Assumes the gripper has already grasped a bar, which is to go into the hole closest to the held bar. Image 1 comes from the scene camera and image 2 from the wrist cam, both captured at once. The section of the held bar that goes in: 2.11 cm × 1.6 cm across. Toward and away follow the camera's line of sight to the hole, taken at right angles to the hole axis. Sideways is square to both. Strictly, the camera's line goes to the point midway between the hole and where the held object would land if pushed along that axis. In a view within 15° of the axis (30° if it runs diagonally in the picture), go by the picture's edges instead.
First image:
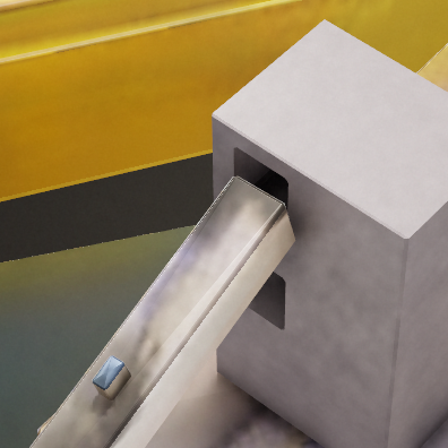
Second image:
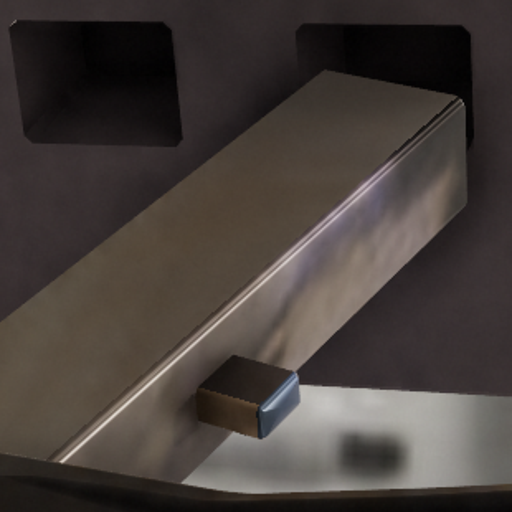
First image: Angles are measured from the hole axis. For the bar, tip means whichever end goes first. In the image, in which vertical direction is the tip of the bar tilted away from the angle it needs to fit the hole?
Up
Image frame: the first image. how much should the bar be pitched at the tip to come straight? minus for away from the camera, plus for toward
-14°
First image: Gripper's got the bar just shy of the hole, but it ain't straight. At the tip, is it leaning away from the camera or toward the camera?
Toward
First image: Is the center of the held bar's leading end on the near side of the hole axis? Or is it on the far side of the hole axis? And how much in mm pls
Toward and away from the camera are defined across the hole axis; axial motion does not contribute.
4 mm to the near side
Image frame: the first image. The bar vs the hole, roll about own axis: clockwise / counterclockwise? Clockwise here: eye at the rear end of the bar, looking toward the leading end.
clockwise
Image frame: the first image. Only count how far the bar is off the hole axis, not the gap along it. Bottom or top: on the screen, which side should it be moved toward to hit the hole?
top
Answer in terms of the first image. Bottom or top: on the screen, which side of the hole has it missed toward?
bottom
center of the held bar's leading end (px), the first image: (266, 206)
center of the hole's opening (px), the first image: (260, 192)
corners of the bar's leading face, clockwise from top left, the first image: (234, 172), (287, 203), (298, 238), (247, 208)
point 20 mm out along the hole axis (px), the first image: (207, 239)
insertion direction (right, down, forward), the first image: [0.63, -0.57, 0.52]
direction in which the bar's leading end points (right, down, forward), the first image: [0.56, -0.77, 0.30]
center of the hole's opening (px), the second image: (385, 89)
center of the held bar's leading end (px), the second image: (395, 136)
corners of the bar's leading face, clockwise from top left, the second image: (321, 65), (468, 94), (470, 207), (327, 175)
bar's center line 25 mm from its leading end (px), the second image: (296, 222)
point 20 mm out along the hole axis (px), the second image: (352, 149)
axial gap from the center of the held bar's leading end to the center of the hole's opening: 4 mm
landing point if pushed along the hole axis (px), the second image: (401, 125)
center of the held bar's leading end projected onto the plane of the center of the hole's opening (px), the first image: (275, 197)
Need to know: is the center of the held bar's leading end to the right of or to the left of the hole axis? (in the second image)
right
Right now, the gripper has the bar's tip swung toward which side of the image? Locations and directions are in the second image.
Right
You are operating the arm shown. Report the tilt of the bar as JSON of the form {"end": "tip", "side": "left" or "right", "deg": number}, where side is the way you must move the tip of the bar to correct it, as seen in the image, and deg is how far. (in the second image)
{"end": "tip", "side": "left", "deg": 13}
